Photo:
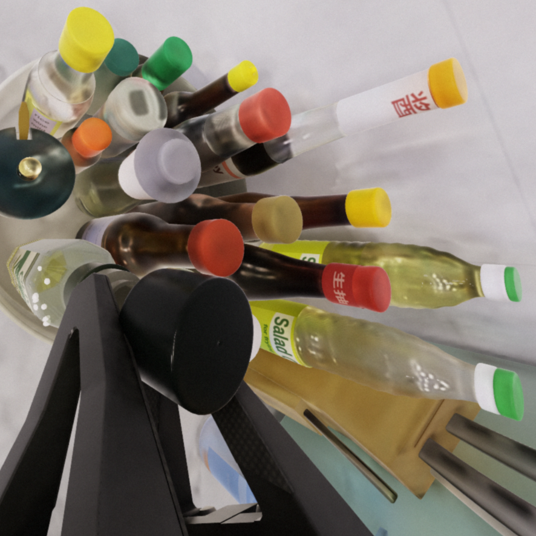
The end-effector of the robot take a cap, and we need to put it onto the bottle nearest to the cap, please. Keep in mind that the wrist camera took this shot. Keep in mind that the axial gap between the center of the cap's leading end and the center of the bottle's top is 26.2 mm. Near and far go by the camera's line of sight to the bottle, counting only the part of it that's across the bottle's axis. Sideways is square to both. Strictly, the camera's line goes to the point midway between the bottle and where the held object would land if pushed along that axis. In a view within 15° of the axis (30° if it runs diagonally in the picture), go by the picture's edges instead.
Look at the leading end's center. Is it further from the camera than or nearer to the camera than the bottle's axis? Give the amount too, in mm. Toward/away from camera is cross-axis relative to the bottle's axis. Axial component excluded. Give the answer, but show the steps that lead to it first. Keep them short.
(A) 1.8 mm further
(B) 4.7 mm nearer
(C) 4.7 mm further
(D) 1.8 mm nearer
Leading end at (160, 321), bottle at (128, 307)
Gap along the axis ≈ 26.2 mm
Pushed straight on, it lands at (125, 304)
Its miss has a component of 4.4 px nearer to the camera
Scale that way ≈ 2.43 px/mm
Offset = 4.4 / 2.43 = 1.8 mm
Answer: D
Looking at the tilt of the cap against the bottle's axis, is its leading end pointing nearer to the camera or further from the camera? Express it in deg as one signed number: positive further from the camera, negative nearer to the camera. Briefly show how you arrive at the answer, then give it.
If it were straight, the cap would be seen about 33° from end-on
It's seen about 43° from end-on
Its back end leans 43 - 33 = 10° further from the camera, so its leading end points nearer to the camera
Answer: -10
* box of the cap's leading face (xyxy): [115, 267, 196, 378]
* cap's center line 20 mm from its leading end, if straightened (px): (202, 340)
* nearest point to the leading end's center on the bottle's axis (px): (164, 325)
